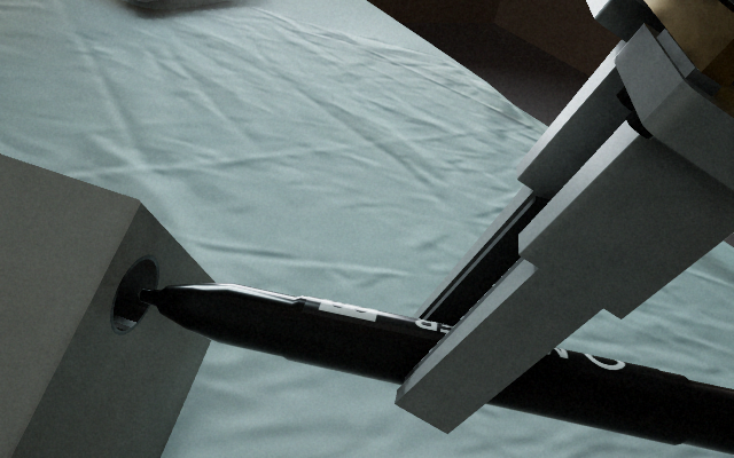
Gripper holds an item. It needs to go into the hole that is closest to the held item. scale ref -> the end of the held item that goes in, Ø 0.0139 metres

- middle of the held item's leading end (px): (137, 293)
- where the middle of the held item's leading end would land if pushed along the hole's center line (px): (136, 293)
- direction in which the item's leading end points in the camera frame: [-0.98, -0.19, 0.09]
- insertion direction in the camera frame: [-0.94, -0.30, 0.14]
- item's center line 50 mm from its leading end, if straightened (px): (339, 365)
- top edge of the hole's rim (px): (151, 259)
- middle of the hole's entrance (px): (136, 294)
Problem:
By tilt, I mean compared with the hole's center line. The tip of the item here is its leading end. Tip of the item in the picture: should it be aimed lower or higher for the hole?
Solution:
higher
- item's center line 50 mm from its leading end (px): (347, 338)
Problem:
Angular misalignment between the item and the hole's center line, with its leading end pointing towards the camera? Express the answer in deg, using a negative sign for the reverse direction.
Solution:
1
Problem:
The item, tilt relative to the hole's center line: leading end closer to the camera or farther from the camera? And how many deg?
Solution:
closer, 1 degree
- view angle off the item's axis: 67 degrees
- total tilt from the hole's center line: 7 degrees
